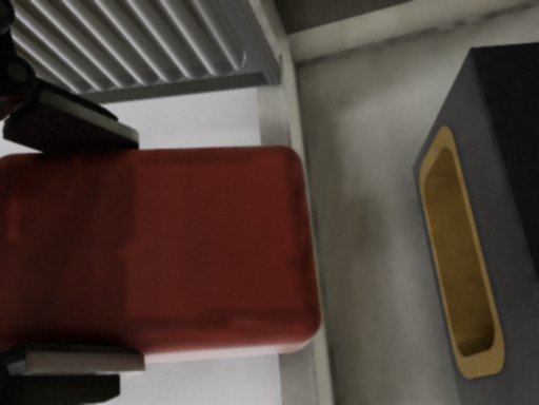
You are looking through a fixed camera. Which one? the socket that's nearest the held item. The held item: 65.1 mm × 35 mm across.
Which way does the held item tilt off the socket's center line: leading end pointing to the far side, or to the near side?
far side
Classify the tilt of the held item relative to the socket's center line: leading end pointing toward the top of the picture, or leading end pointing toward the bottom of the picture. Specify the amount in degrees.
1.3° down
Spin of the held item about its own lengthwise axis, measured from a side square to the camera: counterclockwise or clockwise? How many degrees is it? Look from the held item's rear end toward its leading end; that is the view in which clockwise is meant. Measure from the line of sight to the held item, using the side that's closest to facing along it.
18.3° counterclockwise
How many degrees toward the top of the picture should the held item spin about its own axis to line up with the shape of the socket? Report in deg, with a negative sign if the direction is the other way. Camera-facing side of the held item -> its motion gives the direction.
-0.2
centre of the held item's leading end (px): x=307, y=246
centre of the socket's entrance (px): x=453, y=250
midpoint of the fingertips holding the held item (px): x=142, y=253
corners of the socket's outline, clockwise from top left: x=448, y=136, x=499, y=346, x=458, y=360, x=421, y=184
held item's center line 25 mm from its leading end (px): x=232, y=250
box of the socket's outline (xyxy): [421, 136, 499, 360]
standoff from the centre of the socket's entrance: 49 mm
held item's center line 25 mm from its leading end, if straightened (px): x=233, y=252
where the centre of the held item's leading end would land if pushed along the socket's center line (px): x=453, y=234
